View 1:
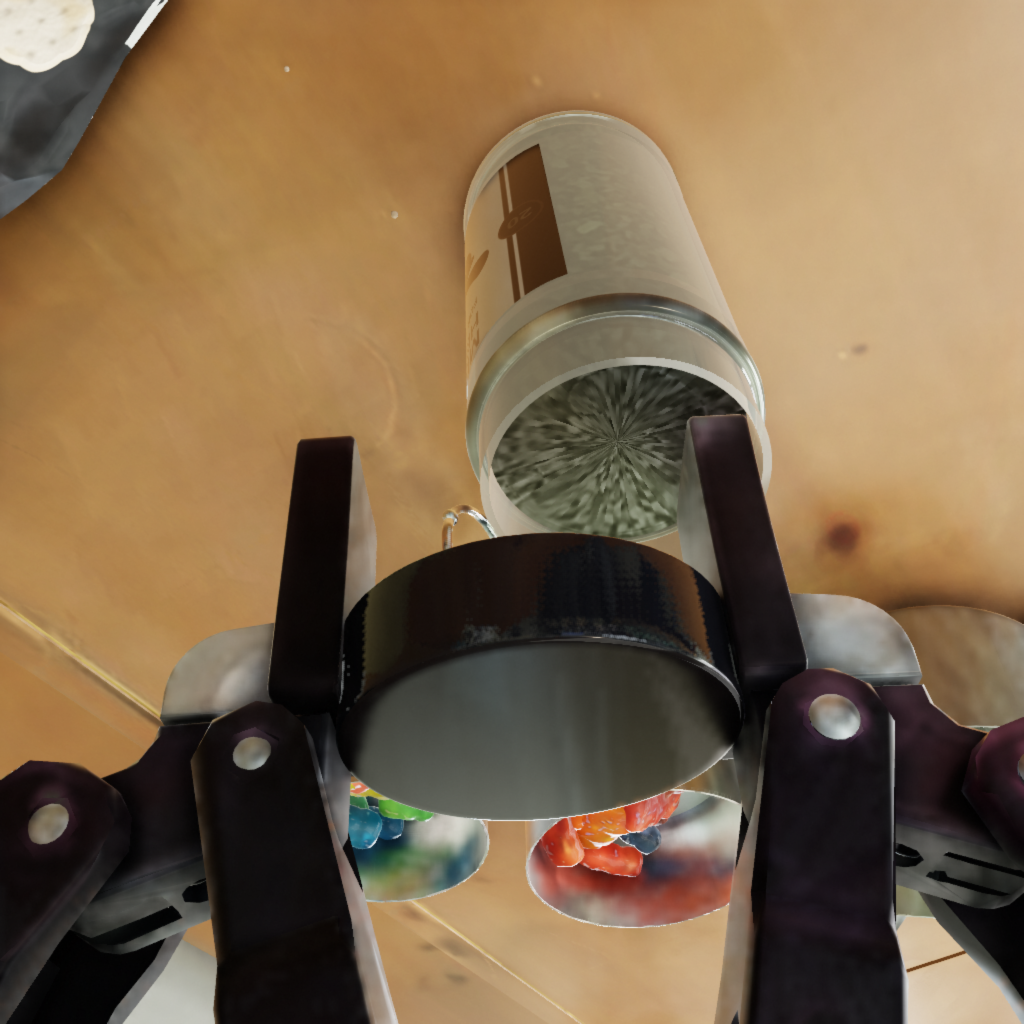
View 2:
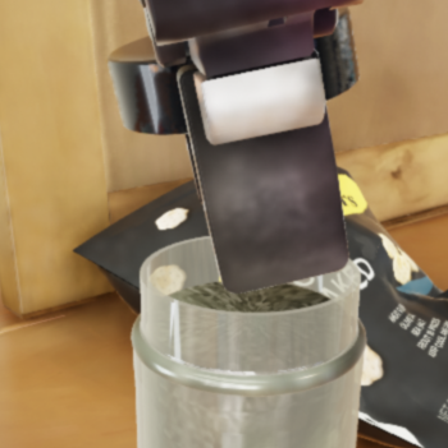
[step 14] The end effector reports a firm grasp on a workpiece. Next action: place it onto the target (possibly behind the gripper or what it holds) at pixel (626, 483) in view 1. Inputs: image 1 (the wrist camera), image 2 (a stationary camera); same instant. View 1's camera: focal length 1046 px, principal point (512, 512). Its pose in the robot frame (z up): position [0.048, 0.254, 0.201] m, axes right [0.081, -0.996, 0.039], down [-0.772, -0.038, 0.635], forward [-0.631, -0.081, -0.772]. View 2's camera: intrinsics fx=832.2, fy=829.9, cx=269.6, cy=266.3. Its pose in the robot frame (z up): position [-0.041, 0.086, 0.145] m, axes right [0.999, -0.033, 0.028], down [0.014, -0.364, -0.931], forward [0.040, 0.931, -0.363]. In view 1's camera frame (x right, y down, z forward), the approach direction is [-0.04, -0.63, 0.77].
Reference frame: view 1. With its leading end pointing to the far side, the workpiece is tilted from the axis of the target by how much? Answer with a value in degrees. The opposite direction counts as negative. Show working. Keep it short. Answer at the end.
If it were straight, the workpiece would be seen about 47° from end-on
It's seen about 60° from end-on
Its tail end leans 60 - 47 = 13° to the far side, so its leading end points to the near side
Answer: -13
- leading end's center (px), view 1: (533, 646)
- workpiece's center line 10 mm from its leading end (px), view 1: (540, 724)
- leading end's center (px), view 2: (240, 97)
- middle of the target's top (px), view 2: (250, 269)
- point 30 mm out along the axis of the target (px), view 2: (254, 105)
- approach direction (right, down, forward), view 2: [-0.03, 0.93, 0.36]
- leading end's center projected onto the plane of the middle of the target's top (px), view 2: (238, 243)
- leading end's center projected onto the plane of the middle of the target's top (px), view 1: (522, 492)
